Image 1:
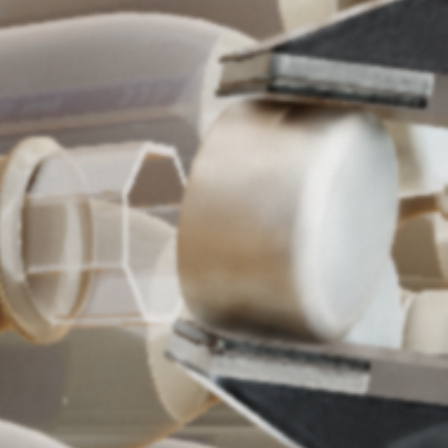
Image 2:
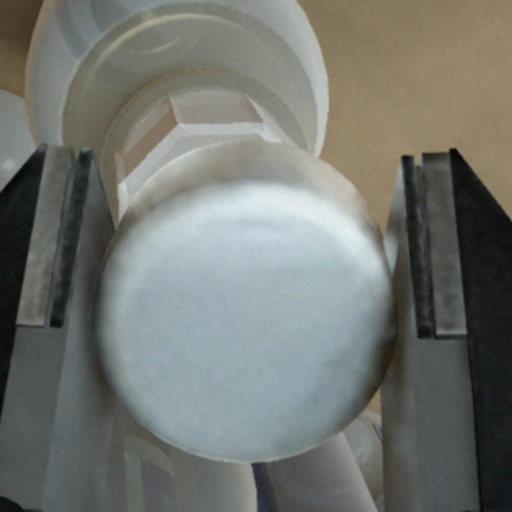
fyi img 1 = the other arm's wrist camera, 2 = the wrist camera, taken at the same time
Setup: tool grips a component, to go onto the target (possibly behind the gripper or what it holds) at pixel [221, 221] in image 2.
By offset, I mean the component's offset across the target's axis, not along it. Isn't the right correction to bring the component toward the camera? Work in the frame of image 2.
Yes

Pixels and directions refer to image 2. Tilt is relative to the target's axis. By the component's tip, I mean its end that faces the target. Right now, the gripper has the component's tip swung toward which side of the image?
Right

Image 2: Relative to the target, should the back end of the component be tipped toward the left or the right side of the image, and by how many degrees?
Toward the right side, 9.5 degrees

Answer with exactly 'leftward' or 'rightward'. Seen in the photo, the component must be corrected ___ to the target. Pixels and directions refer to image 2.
leftward

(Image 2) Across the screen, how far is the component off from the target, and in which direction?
1 mm to the right

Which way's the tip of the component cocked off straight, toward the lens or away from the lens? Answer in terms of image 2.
Away
